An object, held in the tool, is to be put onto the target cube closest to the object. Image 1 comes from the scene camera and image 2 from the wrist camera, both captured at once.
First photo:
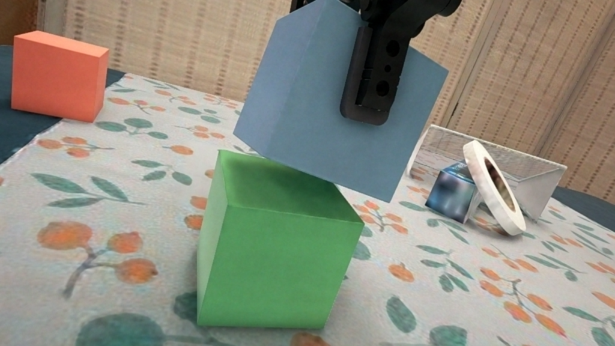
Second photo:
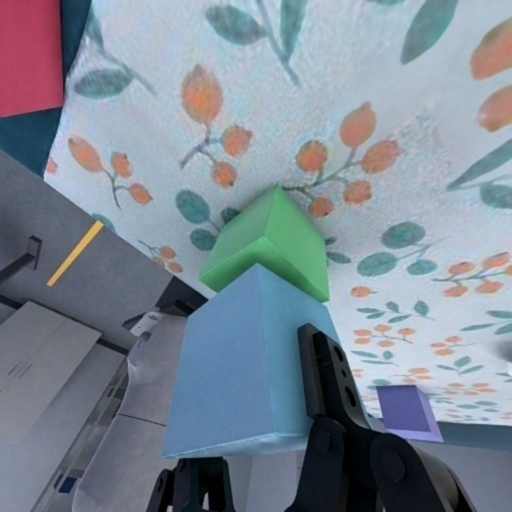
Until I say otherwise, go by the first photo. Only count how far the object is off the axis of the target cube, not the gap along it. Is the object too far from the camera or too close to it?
Too close to the camera, by 2.3 mm.
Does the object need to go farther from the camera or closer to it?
Farther from the camera, by 2.3 mm.
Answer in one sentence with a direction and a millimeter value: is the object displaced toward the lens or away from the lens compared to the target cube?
It is displaced 2.3 mm toward the lens.
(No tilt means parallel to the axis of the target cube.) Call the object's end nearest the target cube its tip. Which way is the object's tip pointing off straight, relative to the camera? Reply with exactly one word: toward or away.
toward
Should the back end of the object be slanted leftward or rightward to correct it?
It should be slanted leftward.
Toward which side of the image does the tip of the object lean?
Left
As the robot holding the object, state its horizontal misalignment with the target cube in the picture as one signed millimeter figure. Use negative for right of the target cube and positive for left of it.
-7.0 mm
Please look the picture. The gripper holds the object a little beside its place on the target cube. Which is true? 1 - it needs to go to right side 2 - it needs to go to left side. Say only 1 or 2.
2
